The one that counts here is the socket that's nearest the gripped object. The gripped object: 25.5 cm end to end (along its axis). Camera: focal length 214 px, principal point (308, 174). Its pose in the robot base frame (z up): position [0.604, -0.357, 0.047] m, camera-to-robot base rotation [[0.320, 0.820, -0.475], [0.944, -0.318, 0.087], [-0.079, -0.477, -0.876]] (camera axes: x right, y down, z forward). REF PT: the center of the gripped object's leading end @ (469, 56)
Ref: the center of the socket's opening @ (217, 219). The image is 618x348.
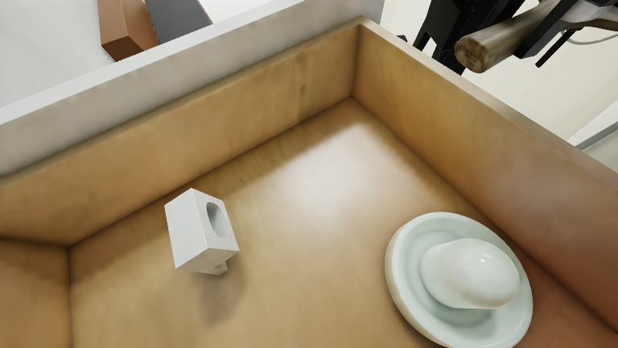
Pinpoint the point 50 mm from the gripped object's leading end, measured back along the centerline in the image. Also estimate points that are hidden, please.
(527, 28)

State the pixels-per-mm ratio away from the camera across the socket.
0.6

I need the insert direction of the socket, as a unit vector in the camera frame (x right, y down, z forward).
[-0.84, 0.54, 0.04]

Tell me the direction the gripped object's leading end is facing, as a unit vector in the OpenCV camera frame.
[-0.90, 0.43, -0.02]

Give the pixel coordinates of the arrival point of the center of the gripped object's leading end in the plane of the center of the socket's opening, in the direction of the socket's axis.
(217, 217)

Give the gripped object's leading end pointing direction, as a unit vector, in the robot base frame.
[0.07, -0.99, -0.12]

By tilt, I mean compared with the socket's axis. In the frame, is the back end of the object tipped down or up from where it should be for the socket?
down

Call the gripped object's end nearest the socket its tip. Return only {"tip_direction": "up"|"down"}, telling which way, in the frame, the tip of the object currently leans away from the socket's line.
{"tip_direction": "up"}

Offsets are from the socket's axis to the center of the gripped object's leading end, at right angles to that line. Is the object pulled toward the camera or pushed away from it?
pushed

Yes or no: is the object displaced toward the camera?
No

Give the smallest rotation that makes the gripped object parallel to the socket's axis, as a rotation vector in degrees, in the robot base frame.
[6, 0, 5]

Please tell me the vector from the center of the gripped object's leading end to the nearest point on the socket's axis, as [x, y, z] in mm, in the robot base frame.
[2.8, 0.2, 1.1]

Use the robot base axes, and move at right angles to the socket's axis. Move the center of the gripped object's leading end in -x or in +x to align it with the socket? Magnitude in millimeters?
+x, 2.8 mm

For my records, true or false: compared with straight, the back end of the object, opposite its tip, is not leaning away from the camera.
False

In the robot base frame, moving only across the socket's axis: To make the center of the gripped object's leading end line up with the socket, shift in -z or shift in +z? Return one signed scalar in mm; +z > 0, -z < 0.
1.1
